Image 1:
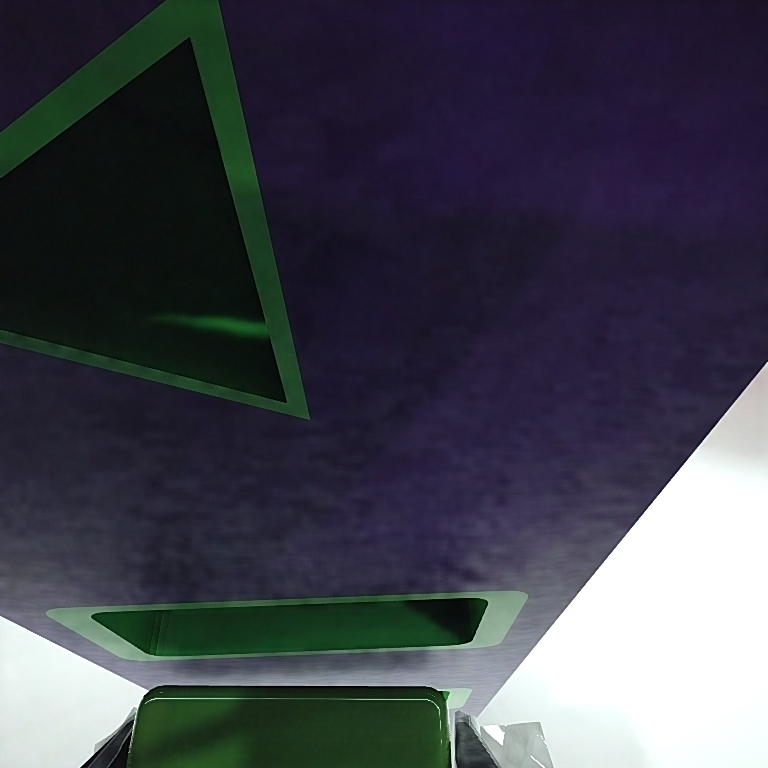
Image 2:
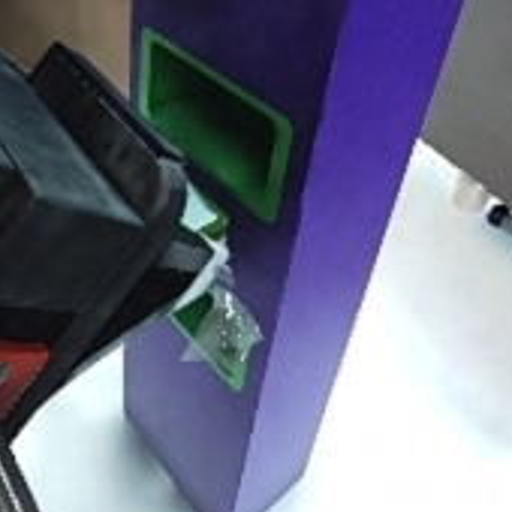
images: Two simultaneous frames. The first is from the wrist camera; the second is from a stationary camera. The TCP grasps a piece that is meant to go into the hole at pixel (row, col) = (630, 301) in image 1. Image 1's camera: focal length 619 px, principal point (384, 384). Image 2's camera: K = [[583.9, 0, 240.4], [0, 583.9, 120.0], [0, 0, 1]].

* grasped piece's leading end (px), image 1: (300, 693)
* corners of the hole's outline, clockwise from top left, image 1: (83, 612), (491, 597), (470, 644), (152, 657)
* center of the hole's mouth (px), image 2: (203, 120)
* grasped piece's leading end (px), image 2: (177, 194)
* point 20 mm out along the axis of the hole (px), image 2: (132, 145)
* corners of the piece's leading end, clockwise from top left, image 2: (135, 118), (234, 216), (223, 277), (133, 177)
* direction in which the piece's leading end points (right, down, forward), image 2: [0.77, -0.28, 0.58]
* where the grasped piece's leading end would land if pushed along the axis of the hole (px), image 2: (189, 189)
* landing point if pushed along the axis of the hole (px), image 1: (301, 667)
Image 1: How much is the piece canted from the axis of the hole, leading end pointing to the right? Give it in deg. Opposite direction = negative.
2
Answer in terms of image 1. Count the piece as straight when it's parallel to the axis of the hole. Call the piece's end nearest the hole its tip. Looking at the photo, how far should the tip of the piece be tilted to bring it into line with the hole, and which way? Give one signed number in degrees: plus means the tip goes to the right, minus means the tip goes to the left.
-2°
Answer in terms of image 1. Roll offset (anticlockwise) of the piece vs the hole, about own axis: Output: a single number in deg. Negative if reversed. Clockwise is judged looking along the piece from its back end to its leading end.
-3
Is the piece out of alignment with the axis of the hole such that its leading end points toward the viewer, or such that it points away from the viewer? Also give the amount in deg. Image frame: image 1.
2 degrees toward
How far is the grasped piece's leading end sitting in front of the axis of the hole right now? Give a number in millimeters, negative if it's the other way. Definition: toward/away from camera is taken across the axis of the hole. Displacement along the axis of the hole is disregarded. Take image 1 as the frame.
-23.7
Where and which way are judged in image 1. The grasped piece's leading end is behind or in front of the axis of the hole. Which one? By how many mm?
23.7 mm behind
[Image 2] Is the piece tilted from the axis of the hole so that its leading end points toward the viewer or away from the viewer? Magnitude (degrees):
2 degrees toward
